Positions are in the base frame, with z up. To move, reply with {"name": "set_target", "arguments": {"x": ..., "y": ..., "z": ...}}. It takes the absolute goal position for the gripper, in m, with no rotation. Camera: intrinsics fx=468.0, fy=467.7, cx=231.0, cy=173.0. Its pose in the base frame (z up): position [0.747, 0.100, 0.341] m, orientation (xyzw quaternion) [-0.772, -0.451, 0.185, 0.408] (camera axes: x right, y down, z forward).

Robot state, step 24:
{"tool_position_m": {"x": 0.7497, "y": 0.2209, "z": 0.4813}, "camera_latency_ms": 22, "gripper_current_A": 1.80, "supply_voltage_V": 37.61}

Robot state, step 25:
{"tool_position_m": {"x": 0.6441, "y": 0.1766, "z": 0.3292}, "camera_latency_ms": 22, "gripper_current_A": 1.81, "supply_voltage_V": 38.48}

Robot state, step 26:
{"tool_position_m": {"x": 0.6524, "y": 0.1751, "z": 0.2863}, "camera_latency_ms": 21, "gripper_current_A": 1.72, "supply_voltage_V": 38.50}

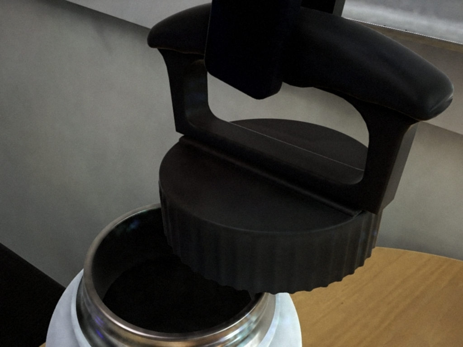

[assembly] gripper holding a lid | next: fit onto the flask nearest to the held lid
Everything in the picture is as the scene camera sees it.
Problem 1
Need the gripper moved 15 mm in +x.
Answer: {"name": "set_target", "arguments": {"x": 0.6674, "y": 0.1751, "z": 0.2863}}
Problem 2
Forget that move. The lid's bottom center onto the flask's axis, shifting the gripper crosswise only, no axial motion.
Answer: {"name": "set_target", "arguments": {"x": 0.6473, "y": 0.1448, "z": 0.2863}}
